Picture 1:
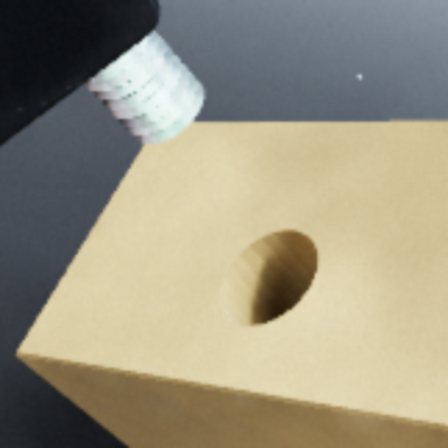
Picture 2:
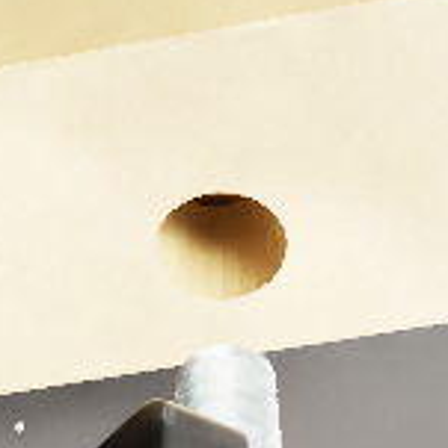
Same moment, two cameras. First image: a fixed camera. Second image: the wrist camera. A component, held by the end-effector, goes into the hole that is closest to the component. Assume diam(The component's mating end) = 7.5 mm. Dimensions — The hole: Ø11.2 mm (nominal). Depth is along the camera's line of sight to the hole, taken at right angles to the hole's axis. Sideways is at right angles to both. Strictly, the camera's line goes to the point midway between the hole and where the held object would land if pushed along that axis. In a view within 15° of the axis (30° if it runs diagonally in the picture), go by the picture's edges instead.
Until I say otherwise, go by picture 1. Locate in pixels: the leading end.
(168, 110)
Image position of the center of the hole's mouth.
(268, 276)
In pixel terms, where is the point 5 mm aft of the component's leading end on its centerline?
(136, 75)
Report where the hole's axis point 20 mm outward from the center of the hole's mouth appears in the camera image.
(159, 154)
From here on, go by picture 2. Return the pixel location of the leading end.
(225, 382)
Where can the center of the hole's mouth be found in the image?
(220, 247)
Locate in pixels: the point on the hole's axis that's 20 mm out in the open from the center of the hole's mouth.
(228, 400)
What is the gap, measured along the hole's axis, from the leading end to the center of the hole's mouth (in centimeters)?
2.19 cm
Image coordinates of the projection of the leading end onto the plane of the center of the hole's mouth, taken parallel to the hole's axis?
(216, 213)
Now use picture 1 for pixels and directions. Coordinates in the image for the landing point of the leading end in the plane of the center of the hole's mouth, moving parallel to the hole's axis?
(285, 247)
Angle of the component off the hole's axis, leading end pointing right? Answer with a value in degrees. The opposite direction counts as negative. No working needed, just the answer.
+1.3
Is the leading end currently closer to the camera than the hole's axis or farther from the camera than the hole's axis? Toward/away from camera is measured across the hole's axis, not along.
Farther
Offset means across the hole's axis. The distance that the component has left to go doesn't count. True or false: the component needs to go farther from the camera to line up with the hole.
False
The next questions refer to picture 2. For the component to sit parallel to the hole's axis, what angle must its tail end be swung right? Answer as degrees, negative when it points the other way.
-0.6
